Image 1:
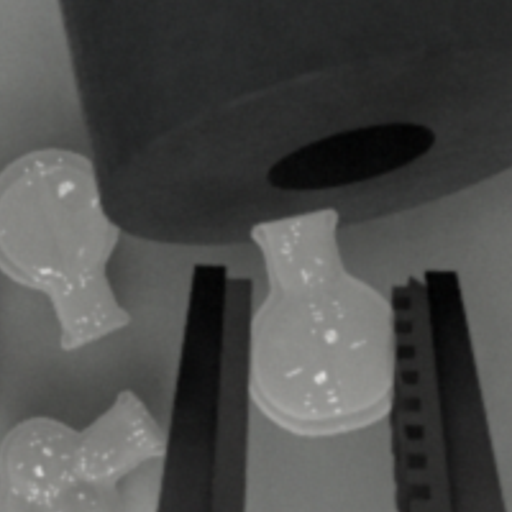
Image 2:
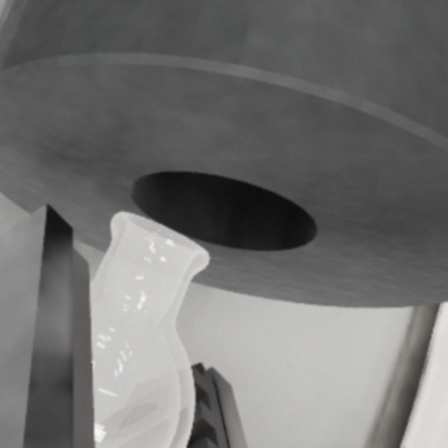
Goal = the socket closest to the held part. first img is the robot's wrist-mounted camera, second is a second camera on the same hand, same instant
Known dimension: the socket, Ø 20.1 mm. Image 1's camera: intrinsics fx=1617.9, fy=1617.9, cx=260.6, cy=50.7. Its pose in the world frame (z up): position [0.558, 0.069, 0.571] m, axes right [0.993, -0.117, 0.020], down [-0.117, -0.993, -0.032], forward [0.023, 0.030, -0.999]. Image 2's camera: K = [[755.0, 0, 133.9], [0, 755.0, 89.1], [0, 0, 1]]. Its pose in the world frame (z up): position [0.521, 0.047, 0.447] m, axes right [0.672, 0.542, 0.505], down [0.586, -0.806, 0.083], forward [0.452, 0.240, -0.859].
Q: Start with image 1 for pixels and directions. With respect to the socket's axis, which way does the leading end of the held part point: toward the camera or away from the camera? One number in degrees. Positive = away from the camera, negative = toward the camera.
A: -15

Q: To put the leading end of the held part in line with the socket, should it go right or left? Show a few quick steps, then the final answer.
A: Leading end at (292, 216), socket at (351, 158)
Gap along the axis ≈ 5.6 mm
Pushed straight in, it lands at (280, 170)
Its miss has a component of 71.8 px left
Scale that way ≈ 8.71 px/mm
Offset = 71.8 / 8.71 = 8.2 mm
Answer: Right

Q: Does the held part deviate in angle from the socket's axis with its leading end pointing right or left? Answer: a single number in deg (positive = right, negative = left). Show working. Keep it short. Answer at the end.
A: Leading end at (292, 216)
20 mm back along its center line: (333, 392)
If it were straight, that would be at (336, 390)
The difference has a component of 4.2 px left
At about 9.1 px/mm, that's 4.2 / 9.1 = 0.5 mm
Its tail end leans asin(0.5 / 20) = 1° that way, so its leading end points right
Answer: +1

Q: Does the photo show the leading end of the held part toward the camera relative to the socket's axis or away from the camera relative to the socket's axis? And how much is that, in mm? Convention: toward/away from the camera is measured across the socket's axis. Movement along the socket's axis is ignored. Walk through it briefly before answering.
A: Image 1: leading end at (292, 216), socket at (351, 158)
Image 2: leading end at (163, 231), socket at (221, 214)
Let g be the gap along the axis, d the offset away from image 1's camera, and s the offset to the right in image 1
s ≈ -8.2 mm
In image 1 it looks 4.7 mm out along the axis: 0.96 g + 0.3 d + 0.01 s = 4.7
In image 2 it looks -4.9 mm across the axis (right is positive): -0.64 d + 0.77 s = -4.9
Solving: g = 5.7 mm, d = -2.2 mm
Answer: Toward, 2.2 mm
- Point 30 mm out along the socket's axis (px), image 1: (420, 413)
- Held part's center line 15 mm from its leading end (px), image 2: (96, 384)
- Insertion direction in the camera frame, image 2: [0.25, -0.85, 0.47]
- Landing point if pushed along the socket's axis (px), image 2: (177, 178)

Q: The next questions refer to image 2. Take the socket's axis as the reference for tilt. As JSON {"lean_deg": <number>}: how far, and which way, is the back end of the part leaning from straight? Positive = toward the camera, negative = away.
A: {"lean_deg": -11}

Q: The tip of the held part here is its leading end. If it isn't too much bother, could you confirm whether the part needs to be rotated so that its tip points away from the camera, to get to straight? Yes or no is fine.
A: Yes
